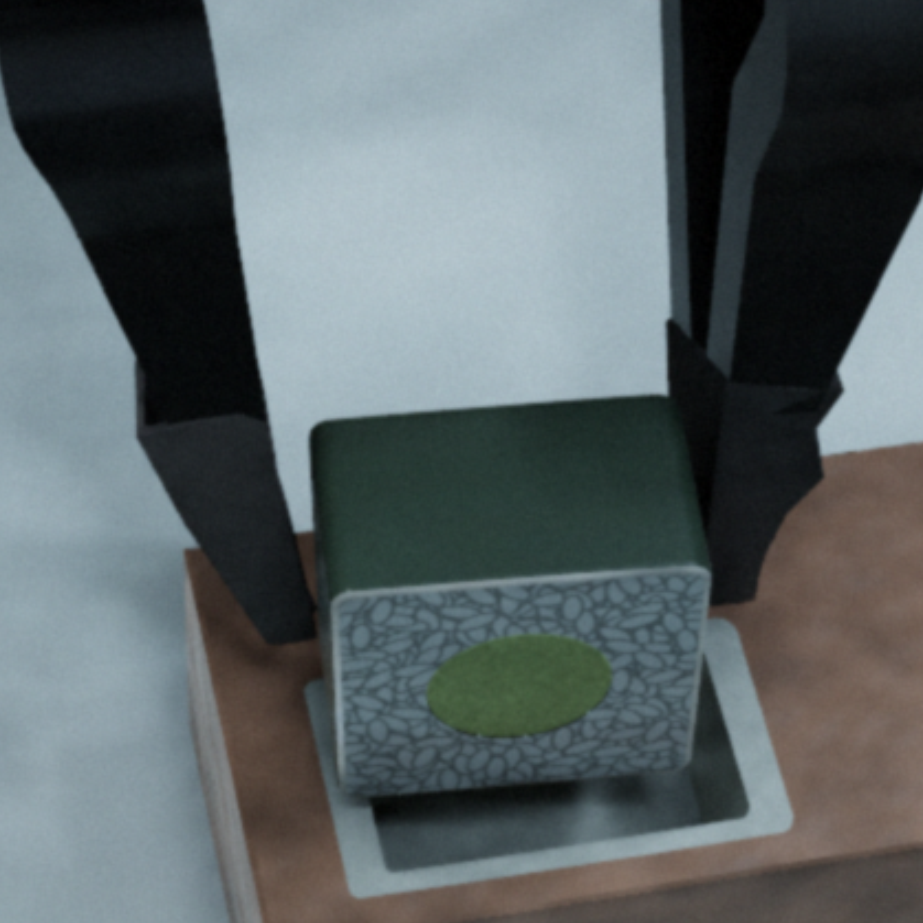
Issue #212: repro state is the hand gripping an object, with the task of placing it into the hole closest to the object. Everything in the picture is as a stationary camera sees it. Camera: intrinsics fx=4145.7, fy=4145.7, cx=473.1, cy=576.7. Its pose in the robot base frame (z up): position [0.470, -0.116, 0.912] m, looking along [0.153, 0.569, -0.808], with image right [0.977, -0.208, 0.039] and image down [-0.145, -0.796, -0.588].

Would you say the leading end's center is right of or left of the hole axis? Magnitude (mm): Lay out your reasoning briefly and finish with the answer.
Leading end at (503, 707), hole at (547, 754)
Gap along the axis ≈ 1.7 mm
Pushed straight in, it lands at (502, 717)
Its miss has a component of 47.9 px left
Scale that way ≈ 9.58 px/mm
Offset = 47.9 / 9.58 = 5.0 mm
Final answer: Left, 5.0 mm
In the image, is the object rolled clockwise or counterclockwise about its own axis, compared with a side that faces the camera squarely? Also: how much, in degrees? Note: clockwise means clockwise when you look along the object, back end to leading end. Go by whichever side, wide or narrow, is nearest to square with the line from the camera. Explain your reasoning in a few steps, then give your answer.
Across its leading end, its midline runs from (329, 722) to (675, 693)
Square to the camera, that would run from (328, 697) to (677, 718)
So it's rolled about 10° counterclockwise
Final answer: Counterclockwise, 10 degrees
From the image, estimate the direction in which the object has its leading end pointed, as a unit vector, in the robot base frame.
[0.01, -0.01, -1.00]
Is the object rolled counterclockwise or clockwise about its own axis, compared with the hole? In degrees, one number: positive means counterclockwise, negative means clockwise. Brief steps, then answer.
Across its leading end, its midline runs from (329, 722) to (675, 693)
Matched to the hole, that would run from (331, 735) to (672, 681)
So it's rolled about 5° clockwise
Final answer: -5
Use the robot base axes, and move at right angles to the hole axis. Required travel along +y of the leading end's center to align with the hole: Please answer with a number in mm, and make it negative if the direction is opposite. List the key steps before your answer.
Move right ≈ 5.0 mm, along [0.96, -0.29, 0.00]
Move farther from the camera ≈ -4.2 mm, along [0.29, 0.96, 0.00]
y: 5.0 × -0.29 + -4.2 × 0.96 = -5.5 mm
Final answer: -5.5
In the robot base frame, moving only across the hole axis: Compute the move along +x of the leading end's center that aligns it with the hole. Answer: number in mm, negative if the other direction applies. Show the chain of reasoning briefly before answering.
Move right ≈ 5.0 mm, along [0.96, -0.29, 0.00]
Move farther from the camera ≈ -4.2 mm, along [0.29, 0.96, 0.00]
x: 5.0 × 0.96 + -4.2 × 0.29 = 3.6 mm
Final answer: 3.6
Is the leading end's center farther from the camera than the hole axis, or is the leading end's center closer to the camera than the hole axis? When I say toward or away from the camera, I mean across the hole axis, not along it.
Farther
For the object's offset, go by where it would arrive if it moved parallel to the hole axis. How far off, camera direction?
4.2 mm too far from the camera.
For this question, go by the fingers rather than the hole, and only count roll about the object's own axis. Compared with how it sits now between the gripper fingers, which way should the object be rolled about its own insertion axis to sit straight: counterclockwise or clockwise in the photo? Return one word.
counterclockwise
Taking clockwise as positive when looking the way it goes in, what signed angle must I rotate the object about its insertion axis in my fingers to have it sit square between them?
-2°
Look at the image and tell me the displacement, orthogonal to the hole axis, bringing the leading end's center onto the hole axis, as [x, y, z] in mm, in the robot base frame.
[3.6, -5.4, 0.0]
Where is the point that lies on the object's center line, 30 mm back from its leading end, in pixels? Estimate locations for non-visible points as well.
(513, 535)
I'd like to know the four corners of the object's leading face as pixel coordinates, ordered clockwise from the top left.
(319, 643), (660, 615), (690, 773), (339, 803)
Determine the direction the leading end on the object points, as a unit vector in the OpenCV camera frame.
[-0.03, 0.59, 0.80]
